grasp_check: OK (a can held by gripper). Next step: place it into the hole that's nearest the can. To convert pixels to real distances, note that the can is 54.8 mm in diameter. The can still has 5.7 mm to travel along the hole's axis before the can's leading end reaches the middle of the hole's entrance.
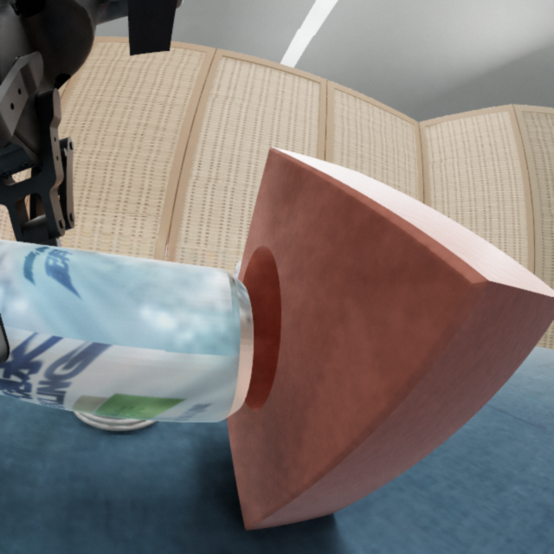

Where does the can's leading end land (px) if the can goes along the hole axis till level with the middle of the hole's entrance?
x=248, y=346

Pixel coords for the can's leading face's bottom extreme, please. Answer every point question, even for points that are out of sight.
x=230, y=410

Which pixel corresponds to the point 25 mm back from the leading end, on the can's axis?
x=163, y=341

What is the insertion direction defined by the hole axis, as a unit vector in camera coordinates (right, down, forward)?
[0.94, 0.11, 0.32]

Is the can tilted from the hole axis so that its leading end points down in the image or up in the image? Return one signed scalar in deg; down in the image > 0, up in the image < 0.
0

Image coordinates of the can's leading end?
x=233, y=346

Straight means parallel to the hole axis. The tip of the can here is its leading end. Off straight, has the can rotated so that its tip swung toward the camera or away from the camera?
Away from the camera

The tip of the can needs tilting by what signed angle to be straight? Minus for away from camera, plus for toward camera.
+4°

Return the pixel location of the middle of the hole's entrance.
x=252, y=327

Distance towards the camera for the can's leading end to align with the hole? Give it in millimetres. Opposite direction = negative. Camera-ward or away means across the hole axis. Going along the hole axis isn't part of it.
+5

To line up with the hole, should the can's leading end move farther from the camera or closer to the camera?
closer

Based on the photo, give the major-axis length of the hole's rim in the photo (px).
166

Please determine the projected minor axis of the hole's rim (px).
44

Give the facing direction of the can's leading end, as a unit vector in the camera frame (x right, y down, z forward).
[0.92, 0.12, 0.38]
